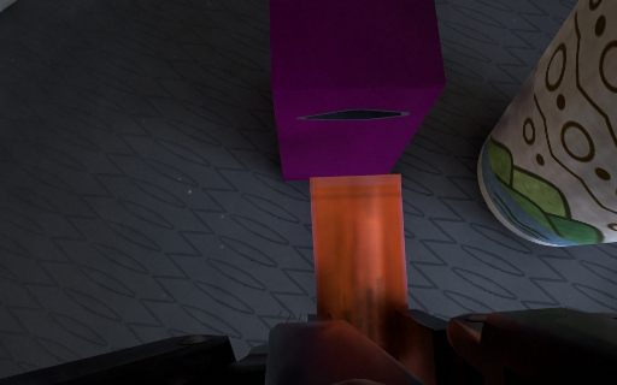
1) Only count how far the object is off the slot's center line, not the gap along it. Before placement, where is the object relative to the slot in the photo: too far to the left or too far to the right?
It's too far to the left.
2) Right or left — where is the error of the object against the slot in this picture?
Left
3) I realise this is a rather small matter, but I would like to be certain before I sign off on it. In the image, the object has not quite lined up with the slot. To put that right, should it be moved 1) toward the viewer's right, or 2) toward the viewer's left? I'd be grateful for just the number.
1
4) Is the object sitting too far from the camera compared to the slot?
Yes
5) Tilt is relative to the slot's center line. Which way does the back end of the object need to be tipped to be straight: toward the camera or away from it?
The back end needs to be tipped toward the camera.
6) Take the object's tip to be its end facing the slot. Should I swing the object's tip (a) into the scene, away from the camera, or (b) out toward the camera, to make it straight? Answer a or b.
a
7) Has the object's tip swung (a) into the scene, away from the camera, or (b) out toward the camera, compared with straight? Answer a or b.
b
